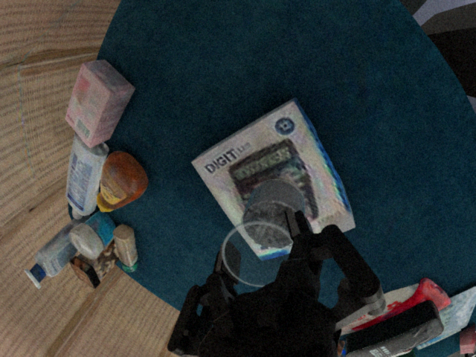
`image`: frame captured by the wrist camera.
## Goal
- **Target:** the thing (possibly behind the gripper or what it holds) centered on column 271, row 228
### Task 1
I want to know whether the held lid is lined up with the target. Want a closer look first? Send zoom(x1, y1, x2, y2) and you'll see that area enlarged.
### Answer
zoom(190, 180, 340, 330)
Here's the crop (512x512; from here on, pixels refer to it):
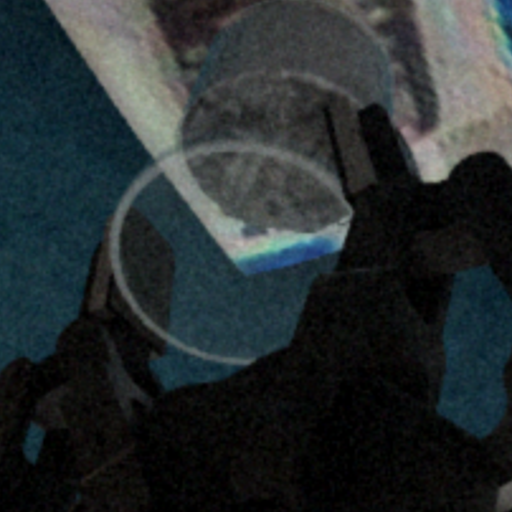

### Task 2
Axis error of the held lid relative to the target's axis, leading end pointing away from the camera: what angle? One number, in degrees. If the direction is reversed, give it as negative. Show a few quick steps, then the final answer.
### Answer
Leading end at [242, 247]
10 mm back along its center line: [237, 270]
If it were straight, that would be at [233, 279]
The difference has a component of 8.3 px closer to the camera
At about 2.92 px/mm, that's 8.3 / 2.92 = 2.8 mm
Its tail end leans asin(2.8 / 10) = 16° that way, so its leading end points farther from the camera
=> 16

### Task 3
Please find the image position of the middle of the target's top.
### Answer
[280, 164]

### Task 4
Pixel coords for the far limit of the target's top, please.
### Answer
[261, 239]

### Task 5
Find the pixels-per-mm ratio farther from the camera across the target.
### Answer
2.9

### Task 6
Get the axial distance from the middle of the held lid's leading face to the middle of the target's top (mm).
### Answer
31.7

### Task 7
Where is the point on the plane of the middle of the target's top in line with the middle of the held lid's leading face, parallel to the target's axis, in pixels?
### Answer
[265, 161]
